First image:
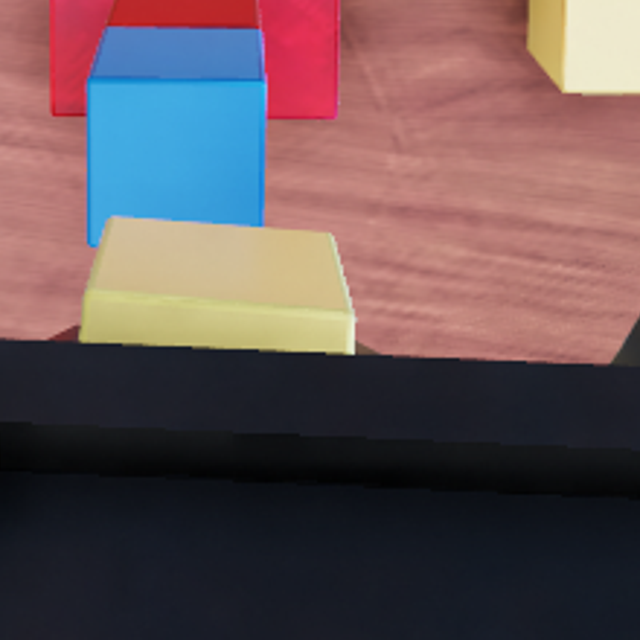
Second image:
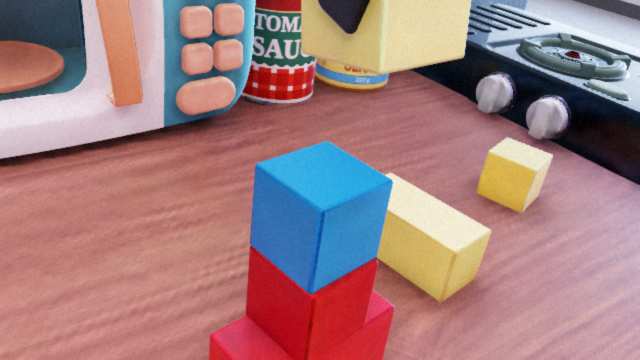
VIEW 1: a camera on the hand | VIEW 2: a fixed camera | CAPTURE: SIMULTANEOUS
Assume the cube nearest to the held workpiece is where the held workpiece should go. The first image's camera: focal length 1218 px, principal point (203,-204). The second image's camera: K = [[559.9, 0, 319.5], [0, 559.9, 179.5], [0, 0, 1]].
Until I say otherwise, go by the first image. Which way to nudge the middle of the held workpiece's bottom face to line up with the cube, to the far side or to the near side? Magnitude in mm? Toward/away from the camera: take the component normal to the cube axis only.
7.7 mm to the near side

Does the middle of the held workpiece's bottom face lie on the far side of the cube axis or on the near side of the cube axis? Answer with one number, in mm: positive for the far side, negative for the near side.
7.7

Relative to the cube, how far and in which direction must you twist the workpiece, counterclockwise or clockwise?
Twist it 3° counterclockwise.

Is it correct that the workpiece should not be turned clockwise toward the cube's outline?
Yes

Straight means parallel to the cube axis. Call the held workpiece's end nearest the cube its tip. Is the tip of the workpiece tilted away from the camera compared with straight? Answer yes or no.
yes

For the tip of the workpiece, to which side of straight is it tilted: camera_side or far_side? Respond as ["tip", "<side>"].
["tip", "far_side"]
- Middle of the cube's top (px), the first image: (175,165)
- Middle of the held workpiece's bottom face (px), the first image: (211,332)
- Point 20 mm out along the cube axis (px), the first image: (170,221)
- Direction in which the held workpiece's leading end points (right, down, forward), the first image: [0.01, 0.06, 1.00]
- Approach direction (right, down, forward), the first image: [0.01, -0.10, 1.00]
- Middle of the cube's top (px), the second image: (324,171)
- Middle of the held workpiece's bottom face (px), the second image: (381,56)
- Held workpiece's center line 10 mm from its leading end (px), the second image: (384,15)
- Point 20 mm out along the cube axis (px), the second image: (334,107)
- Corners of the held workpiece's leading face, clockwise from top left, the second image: (298,53), (383,40), (466,58), (379,76)
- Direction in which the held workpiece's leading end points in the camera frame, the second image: [-0.02, 0.91, 0.41]
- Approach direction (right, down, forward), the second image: [-0.12, 0.85, 0.51]
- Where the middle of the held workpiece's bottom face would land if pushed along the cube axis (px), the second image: (359,178)
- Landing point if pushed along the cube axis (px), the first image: (212,213)
